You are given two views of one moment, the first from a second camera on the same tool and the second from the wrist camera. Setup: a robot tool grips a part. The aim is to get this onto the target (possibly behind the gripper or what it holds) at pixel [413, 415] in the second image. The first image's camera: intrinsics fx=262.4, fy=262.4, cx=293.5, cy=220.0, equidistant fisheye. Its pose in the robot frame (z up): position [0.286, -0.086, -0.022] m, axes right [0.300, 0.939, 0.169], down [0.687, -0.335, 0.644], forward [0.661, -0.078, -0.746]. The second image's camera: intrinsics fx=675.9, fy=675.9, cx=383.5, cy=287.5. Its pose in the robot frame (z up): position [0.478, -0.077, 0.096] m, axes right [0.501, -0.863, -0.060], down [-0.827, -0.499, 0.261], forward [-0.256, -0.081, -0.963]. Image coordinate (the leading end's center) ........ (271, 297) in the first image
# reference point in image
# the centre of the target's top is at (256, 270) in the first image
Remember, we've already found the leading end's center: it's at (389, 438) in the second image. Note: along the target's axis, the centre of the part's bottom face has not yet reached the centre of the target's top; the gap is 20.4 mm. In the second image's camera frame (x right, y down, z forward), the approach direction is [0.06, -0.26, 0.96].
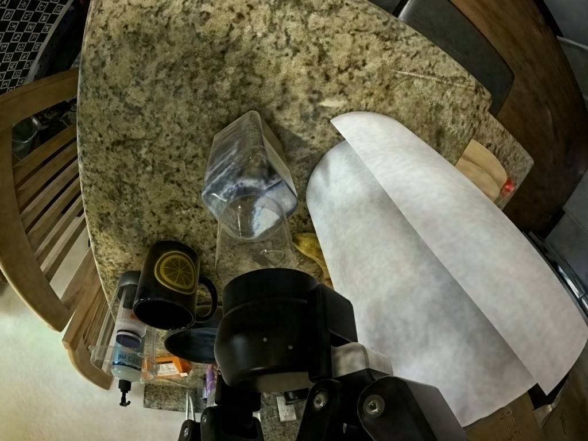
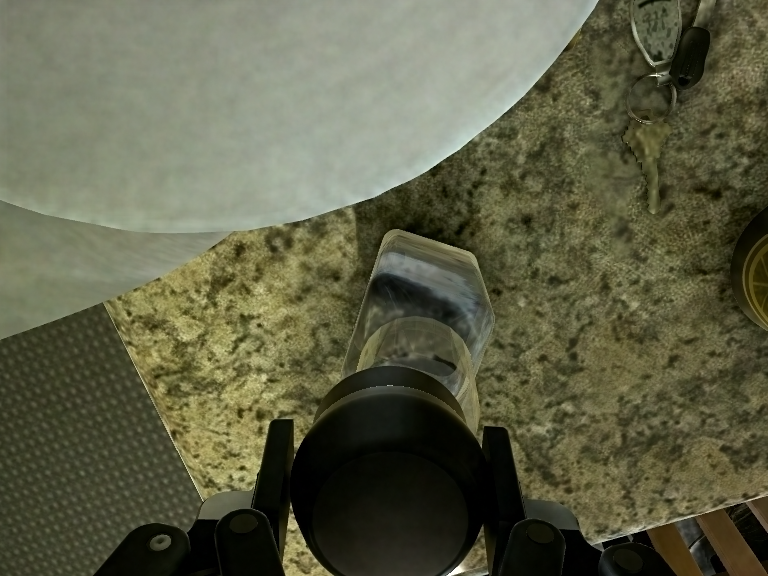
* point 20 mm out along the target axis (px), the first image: (259, 302)
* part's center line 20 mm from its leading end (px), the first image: (275, 335)
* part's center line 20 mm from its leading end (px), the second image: (389, 473)
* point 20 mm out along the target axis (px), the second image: (412, 444)
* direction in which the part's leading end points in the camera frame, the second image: [0.00, -0.27, 0.96]
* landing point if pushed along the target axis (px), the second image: (392, 409)
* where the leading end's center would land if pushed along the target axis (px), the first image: (267, 265)
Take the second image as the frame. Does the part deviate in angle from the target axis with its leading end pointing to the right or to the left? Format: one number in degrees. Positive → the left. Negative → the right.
3
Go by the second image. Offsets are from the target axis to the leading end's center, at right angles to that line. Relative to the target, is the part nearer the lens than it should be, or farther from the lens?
Nearer
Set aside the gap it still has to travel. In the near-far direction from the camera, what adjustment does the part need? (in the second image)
Move it farther from the camera.
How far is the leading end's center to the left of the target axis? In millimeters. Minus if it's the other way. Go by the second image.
7.1
